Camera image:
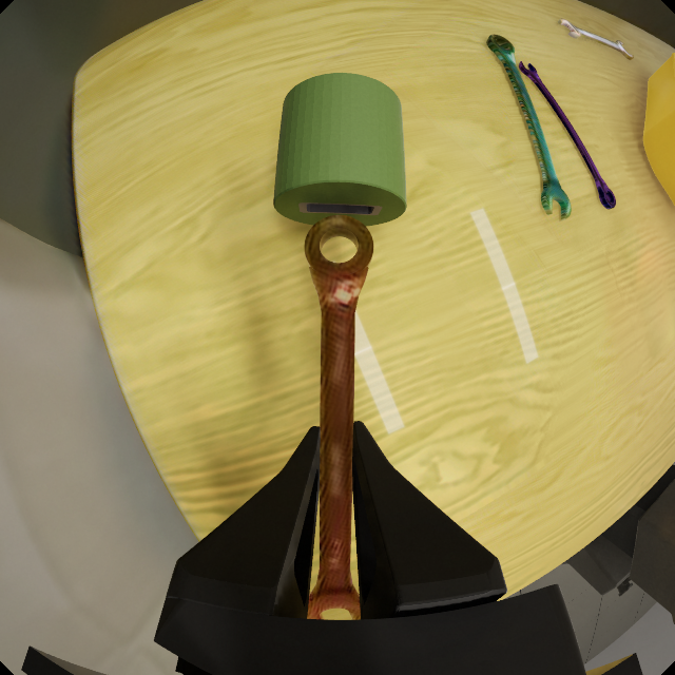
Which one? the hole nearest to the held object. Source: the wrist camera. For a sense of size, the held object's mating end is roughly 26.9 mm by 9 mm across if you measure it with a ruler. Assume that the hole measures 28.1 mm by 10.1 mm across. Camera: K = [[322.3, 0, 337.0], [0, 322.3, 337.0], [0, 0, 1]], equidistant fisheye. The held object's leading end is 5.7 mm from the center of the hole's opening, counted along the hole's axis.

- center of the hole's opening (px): (339, 208)
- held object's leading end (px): (339, 218)
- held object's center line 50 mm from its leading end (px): (337, 341)
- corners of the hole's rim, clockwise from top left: (306, 203), (374, 206), (371, 214), (307, 211)
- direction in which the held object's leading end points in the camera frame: [0.01, -1.00, 0.10]
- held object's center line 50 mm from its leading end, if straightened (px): (336, 341)
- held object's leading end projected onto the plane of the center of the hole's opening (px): (339, 205)

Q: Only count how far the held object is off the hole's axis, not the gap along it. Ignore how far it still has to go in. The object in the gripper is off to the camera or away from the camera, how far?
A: To the camera, 4 mm.

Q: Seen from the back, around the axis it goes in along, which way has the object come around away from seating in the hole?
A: Counterclockwise

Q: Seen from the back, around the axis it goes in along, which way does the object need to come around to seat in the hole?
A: Clockwise

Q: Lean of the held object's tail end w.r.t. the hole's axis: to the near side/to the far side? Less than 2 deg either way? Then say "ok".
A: near side

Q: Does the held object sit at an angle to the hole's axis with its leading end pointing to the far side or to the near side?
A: far side
